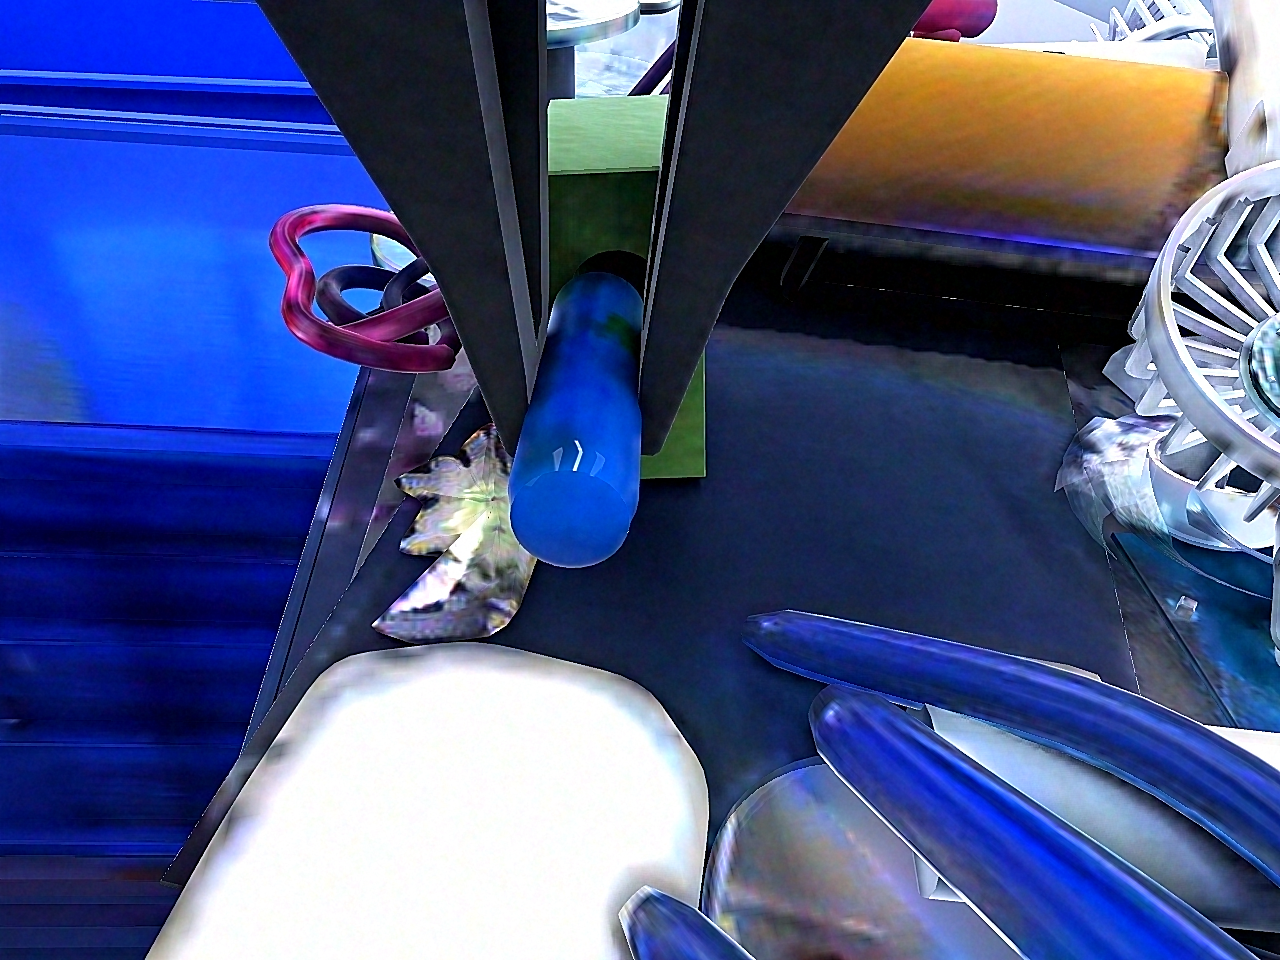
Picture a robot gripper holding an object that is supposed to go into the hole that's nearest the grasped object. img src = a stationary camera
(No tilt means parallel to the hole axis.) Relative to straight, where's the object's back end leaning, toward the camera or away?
It's leaning toward the camera.

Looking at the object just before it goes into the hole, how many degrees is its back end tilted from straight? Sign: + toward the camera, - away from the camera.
+4°

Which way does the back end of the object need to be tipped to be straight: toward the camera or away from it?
The back end needs to be tipped away from the camera.

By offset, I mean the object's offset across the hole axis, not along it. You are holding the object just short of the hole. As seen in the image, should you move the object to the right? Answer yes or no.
Yes

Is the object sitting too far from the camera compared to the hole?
Yes
